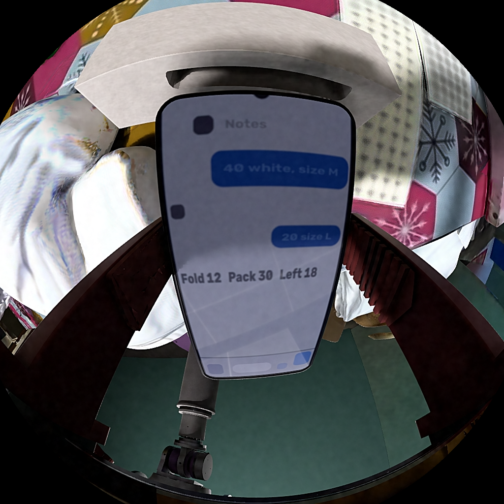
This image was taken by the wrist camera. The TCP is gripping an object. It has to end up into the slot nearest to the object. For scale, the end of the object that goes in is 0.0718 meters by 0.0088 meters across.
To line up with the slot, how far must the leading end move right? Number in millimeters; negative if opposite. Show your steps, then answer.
Leading end at [260, 92], slot at [262, 77]
Gap along the axis ≈ 13.2 mm
Pushed straight in, it lands at [260, 69]
Its miss has a component of 1.5 px left
Scale that way ≈ 2.63 px/mm
Offset = 1.5 / 2.63 = 0.6 mm
Answer: 0.6
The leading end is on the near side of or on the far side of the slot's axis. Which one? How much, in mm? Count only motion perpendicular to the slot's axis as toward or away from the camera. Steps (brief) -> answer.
Leading end at [260, 92], slot at [262, 77]
Gap along the axis ≈ 13.2 mm
Pushed straight in, it lands at [260, 69]
Its miss has a component of 8.2 px to the near side
Scale that way ≈ 1.68 px/mm
Offset = 8.2 / 1.68 = 4.9 mm
Answer: 4.9 mm to the near side
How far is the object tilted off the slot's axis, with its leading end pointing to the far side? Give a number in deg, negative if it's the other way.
-19
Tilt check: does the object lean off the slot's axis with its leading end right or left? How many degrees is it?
0 deg
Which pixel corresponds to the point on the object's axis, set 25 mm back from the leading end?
[261, 159]
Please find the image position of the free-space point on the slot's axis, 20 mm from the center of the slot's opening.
[262, 114]
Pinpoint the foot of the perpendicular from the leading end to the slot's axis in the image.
[262, 100]
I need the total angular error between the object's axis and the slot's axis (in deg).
19
